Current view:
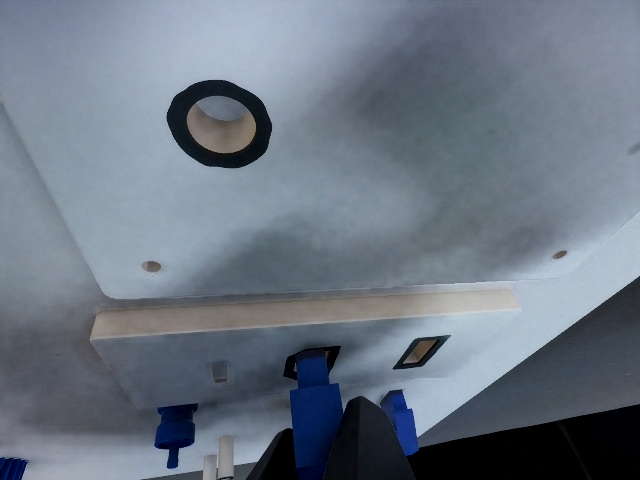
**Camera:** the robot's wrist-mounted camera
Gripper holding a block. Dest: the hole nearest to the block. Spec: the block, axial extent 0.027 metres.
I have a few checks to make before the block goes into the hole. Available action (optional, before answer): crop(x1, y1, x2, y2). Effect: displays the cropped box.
crop(180, 220, 440, 480)
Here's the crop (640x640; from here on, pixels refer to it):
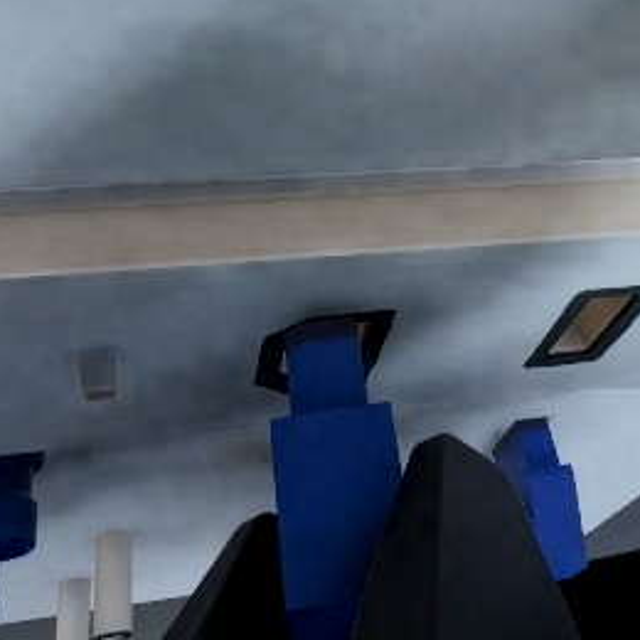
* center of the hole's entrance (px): (320, 356)
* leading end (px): (321, 352)
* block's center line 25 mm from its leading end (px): (352, 600)
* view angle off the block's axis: 67.1°
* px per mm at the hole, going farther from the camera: 3.1
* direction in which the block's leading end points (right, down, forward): [-0.14, -0.73, 0.67]
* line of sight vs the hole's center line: 68.4°
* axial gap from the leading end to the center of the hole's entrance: 3 mm
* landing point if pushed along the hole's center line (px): (317, 327)
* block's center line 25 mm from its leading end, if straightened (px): (357, 600)
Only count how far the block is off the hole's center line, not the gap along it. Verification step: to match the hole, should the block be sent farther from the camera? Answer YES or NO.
YES
